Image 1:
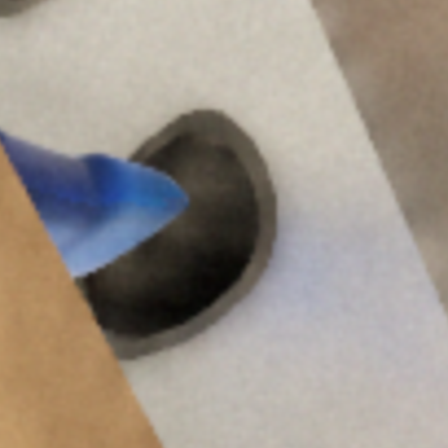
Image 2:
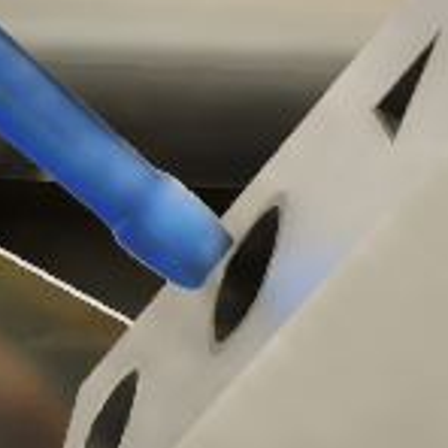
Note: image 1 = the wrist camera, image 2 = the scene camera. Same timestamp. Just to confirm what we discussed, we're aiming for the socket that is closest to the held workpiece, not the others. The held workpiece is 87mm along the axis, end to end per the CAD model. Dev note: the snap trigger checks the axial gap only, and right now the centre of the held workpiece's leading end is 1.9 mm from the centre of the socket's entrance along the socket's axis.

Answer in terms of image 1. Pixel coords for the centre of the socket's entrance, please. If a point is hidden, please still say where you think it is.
(166, 238)
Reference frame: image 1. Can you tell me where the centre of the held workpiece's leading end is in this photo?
(136, 230)
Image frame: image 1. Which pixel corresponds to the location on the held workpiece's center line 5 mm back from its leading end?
(87, 220)
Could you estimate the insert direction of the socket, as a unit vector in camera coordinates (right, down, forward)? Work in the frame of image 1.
[0.74, 0.23, 0.63]
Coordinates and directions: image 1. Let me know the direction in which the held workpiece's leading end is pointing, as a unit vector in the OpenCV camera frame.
[0.60, 0.22, 0.77]
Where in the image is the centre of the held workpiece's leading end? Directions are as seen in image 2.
(220, 270)
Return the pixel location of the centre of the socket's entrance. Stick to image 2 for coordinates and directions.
(244, 276)
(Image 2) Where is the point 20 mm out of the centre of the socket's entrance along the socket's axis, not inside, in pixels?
(19, 156)
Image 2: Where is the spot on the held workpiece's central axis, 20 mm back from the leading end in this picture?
(23, 105)
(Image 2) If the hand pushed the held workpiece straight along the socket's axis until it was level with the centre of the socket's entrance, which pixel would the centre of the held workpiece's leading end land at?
(241, 281)
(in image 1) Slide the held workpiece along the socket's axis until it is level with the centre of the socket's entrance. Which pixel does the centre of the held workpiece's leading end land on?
(160, 235)
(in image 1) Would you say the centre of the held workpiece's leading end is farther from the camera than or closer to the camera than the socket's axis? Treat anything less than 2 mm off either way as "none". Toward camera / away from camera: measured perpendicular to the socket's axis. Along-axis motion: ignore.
none
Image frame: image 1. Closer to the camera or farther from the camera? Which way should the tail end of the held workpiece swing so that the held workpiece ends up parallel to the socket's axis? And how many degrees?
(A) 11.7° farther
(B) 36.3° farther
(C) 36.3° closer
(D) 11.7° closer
A
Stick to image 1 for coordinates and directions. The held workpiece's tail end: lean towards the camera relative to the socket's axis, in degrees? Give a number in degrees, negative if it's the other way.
11.7
